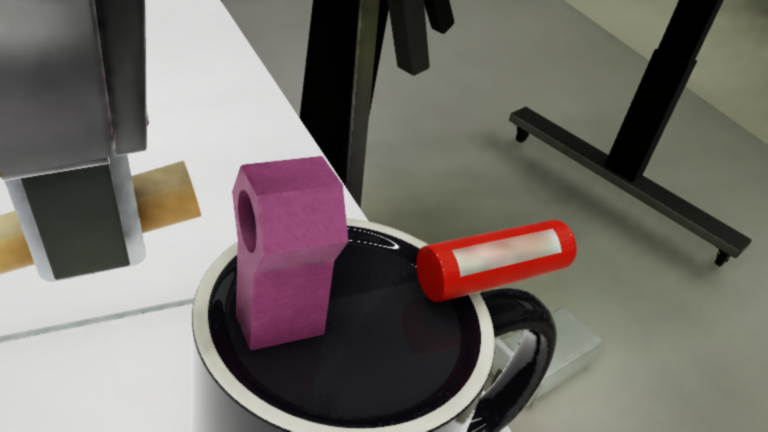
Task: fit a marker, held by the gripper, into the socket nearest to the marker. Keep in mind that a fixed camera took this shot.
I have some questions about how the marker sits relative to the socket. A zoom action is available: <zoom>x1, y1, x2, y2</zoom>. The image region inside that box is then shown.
<zoom>0, 50, 360, 410</zoom>
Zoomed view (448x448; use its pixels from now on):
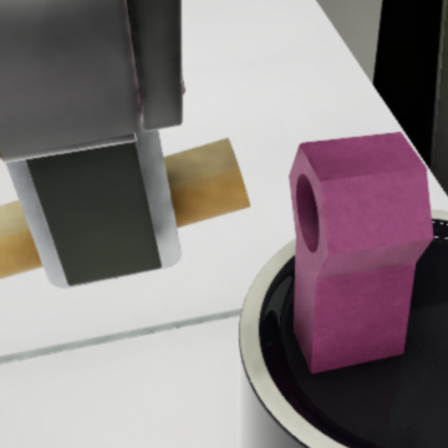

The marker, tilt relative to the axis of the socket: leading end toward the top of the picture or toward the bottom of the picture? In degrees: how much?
up, 10°

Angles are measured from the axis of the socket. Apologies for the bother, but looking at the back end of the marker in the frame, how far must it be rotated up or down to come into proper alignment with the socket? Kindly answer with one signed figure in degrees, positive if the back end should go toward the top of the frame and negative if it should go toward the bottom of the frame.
+10°

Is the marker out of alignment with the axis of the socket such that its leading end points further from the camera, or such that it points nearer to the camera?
nearer

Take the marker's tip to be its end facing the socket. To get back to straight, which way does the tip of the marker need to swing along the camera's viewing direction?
Away from the camera
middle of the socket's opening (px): (307, 213)
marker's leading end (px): (239, 172)
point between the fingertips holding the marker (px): (110, 236)
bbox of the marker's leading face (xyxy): [228, 137, 250, 207]
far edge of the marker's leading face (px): (237, 172)
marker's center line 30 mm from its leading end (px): (66, 223)
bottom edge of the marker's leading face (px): (250, 207)
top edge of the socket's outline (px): (301, 173)
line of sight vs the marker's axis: 88°
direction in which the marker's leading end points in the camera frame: [0.91, -0.30, 0.27]

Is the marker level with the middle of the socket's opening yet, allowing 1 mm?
no
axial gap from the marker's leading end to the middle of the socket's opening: 11 mm
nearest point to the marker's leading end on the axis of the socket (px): (245, 222)
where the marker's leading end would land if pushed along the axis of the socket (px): (301, 164)
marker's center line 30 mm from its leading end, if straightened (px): (57, 194)
